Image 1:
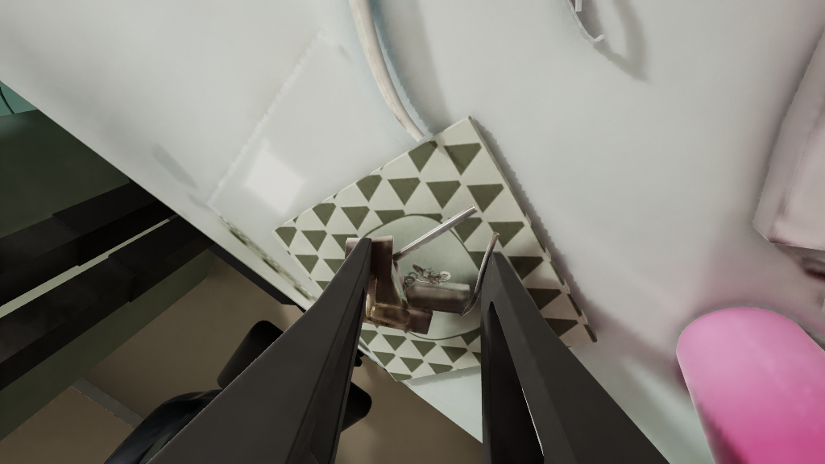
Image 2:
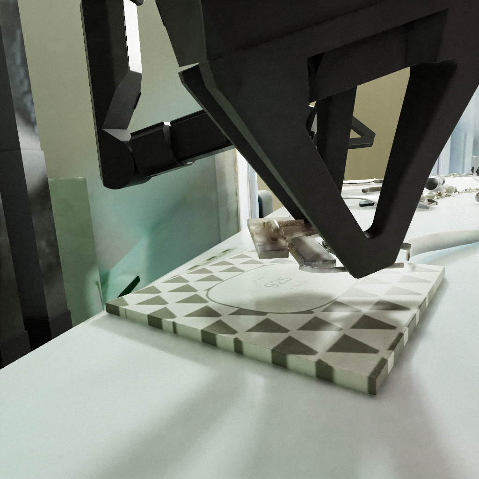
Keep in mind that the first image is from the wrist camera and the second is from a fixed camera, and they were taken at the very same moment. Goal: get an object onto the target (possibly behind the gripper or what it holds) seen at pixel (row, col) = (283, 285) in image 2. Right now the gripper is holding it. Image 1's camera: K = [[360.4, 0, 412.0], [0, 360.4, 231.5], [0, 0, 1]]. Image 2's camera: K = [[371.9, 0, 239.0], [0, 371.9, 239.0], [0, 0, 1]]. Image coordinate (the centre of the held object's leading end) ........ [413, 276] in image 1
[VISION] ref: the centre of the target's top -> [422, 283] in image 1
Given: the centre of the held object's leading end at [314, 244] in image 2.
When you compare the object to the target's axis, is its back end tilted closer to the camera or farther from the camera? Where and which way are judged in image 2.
closer
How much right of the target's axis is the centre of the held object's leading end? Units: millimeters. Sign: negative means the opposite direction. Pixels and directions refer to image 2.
12
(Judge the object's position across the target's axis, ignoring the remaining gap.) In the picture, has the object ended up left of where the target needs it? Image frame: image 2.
No
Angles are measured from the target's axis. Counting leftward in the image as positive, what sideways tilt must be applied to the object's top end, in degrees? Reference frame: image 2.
7°
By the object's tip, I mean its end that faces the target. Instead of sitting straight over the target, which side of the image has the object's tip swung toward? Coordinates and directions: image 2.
Left
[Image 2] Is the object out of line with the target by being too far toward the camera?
No
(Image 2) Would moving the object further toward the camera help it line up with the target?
Yes
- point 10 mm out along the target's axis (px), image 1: [416, 300]
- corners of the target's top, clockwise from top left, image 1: [269, 231], [471, 111], [598, 342], [394, 383]
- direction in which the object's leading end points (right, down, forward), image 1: [0.04, -0.50, 0.86]
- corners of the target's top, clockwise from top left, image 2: [99, 302], [252, 248], [450, 265], [375, 379]
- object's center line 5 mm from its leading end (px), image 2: [316, 232]
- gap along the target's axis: 13 mm
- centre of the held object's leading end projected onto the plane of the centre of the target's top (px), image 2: [315, 277]
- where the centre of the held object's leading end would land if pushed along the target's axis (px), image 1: [423, 255]
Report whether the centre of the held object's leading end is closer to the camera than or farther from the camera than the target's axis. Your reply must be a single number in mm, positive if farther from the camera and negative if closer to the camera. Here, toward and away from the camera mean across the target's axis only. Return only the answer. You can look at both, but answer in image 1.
-12
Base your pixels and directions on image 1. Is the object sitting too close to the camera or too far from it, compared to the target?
Too close
